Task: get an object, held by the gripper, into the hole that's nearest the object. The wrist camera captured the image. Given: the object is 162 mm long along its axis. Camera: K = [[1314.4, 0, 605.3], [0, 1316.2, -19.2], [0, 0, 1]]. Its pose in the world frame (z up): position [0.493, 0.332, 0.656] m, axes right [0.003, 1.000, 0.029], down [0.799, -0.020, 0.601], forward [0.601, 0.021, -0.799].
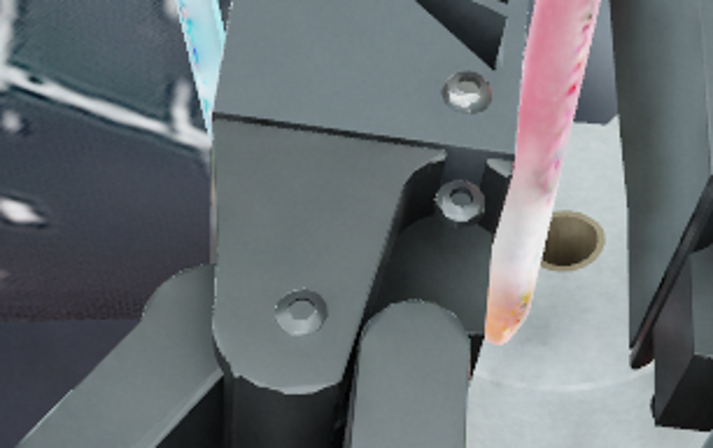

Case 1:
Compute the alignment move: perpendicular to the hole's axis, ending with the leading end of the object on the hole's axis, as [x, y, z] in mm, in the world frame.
[0.0, 9.2, -20.6]
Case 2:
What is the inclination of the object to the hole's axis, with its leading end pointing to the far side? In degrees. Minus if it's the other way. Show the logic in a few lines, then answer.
If it were straight, the object would be seen about 38° from end-on
It's seen about 45° from end-on
Its rear end leans 45 - 38 = 7° to the far side, so its leading end points to the near side
Answer: -7
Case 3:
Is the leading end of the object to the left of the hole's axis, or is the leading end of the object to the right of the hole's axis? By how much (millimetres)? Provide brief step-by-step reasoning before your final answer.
Leading end at x=496, y=333, hole at x=564, y=240
Gap along the axis ≈ 4.8 mm
Pushed straight in, it lands at x=498, y=355
Its miss has a component of 72.8 px left
Scale that way ≈ 6.98 px/mm
Offset = 72.8 / 6.98 = 10.4 mm
Answer: Left, 10.4 mm
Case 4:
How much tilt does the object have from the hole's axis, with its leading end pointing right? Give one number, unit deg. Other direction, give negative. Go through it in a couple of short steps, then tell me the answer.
Leading end at x=496, y=333
30 mm back along its center line: x=533, y=158
If it were straight, that would be at x=482, y=175
The difference has a component of 50.8 px right
At about 8.17 px/mm, that's 50.8 / 8.17 = 6.2 mm
Its rear end leans asin(6.2 / 30) = 12° that way, so its leading end points left
Answer: -12
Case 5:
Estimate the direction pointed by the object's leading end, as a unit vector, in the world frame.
[0.97, -0.20, 0.12]
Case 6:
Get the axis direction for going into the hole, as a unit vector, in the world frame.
[1.00, 0.00, 0.00]
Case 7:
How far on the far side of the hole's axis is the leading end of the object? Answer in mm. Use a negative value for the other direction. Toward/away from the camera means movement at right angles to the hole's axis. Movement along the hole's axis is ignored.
-20.0
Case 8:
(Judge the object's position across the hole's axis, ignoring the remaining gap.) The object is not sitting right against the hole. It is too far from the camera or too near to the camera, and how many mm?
Too near to the camera, by 20.0 mm.
